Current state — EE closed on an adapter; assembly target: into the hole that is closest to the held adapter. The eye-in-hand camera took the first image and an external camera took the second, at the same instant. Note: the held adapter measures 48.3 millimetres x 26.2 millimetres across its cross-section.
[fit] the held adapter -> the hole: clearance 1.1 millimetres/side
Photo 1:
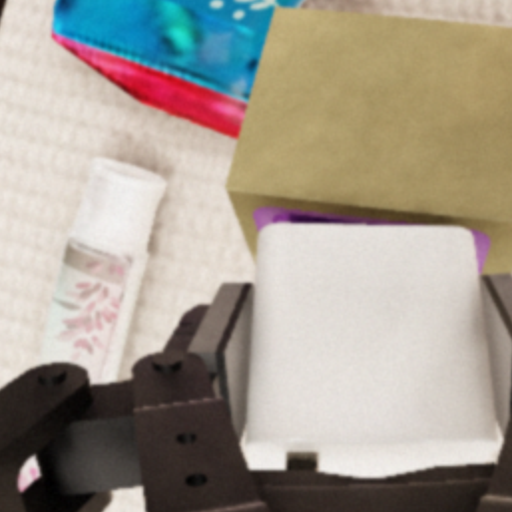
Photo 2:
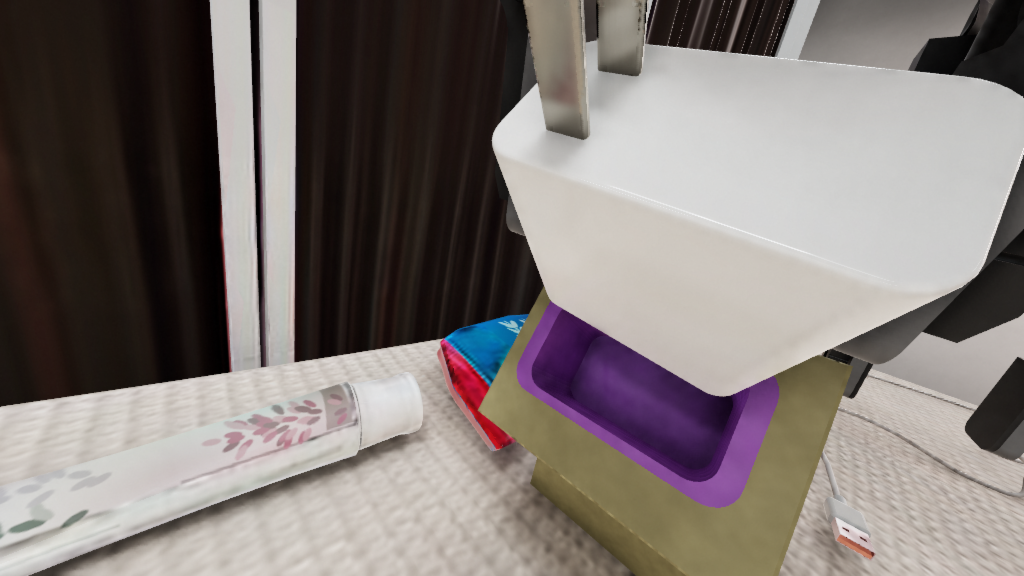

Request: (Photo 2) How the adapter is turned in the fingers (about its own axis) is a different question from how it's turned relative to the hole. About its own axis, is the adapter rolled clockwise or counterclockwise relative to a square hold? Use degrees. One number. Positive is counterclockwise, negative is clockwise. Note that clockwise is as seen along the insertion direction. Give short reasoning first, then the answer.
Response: Across its leading end, its midline runs from (566, 259) to (758, 355)
Square in the fingers, that would run from (562, 266) to (762, 345)
So it's rolled about 6° clockwise
Answer: -6
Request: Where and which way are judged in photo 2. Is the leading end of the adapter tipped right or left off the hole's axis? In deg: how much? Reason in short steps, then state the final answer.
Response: Leading end at (648, 300)
50 mm back along its center line: (699, 114)
If it were straight, that would be at (600, 153)
The difference has a component of 104.6 px right
At about 9.7 px/mm, that's 104.6 / 9.7 = 10.8 mm
Its rear end leans asin(10.8 / 50) = 12° that way, so its leading end points left
Answer: 12 deg left
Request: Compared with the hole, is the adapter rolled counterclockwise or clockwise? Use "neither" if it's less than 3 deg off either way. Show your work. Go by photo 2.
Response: Across its leading end, its midline runs from (566, 259) to (758, 355)
Matched to the hole, that would run from (562, 266) to (762, 346)
So it's rolled about 5° clockwise
Answer: Clockwise
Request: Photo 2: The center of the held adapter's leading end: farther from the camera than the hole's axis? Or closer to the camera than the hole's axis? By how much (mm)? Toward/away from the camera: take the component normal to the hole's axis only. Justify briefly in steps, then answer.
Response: Photo 2: leading end at (648, 300), hole at (623, 376)
Photo 1: leading end at (364, 255), hole at (370, 247)
Let g be the gap along the axis, d the offset away from photo 2's camera, and s the offset to the right in photo 2
s ≈ 14.8 mm
In photo 2 it looks 7.5 mm out along the axis: 0.22 g + 0.91 d - 0.36 s = 7.5
In photo 1 it looks 2.1 mm out along the axis: 0.91 g - 0.23 d - 0.34 s = 2.1
Solving: g = 10.7 mm, d = 11.5 mm
Answer: 11.5 mm farther
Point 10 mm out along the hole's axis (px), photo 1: (365, 282)
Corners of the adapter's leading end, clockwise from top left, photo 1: (257, 220), (477, 224), (455, 283), (261, 280)
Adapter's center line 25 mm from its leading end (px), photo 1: (367, 353)
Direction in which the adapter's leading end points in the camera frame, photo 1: [0.00, -0.74, 0.68]
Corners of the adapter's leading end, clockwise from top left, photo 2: (591, 226), (783, 306), (730, 408), (539, 295)
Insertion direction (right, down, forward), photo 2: [0.46, 0.39, 0.80]
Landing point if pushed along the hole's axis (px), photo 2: (653, 314)
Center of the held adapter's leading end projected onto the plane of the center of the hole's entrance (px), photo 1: (370, 214)
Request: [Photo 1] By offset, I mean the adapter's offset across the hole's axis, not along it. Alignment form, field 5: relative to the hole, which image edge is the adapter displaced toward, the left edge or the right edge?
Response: Left edge
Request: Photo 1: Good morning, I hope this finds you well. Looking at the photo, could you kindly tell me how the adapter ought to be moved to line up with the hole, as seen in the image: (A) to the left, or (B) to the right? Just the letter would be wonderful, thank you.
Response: B
